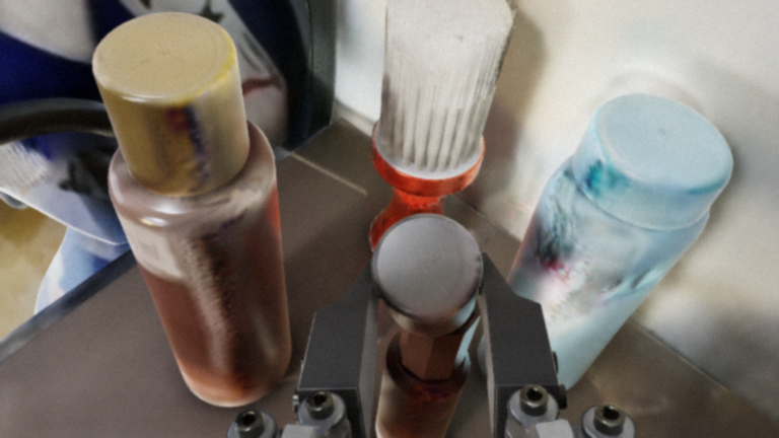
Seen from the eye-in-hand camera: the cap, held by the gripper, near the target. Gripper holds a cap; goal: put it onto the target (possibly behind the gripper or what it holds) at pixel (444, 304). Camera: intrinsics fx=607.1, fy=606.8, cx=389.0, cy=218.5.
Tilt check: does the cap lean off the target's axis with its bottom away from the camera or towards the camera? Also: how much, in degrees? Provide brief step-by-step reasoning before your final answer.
Bottom at (430, 291)
30 mm back along its center line: (425, 269)
If it were straight, that would be at (443, 234)
The difference has a component of 33.2 px towards the camera
At about 2.94 px/mm, that's 33.2 / 2.94 = 11.3 mm
Its top leans asin(11.3 / 30) = 22° that way, so its bottom points away from the camera
So: away, 22°
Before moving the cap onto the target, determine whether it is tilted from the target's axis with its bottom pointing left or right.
right
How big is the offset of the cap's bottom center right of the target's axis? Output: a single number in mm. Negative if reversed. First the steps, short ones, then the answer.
Bottom at (430, 291), target at (444, 304)
Gap along the axis ≈ 5.8 mm
Pushed straight on, it lands at (427, 300)
Its miss has a component of 16.8 px left
Scale that way ≈ 3.1 px/mm
Offset = 16.8 / 3.1 = 5.4 mm
So: -5.4
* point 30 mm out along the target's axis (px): (459, 250)
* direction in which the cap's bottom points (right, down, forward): [0.10, 0.31, 0.95]
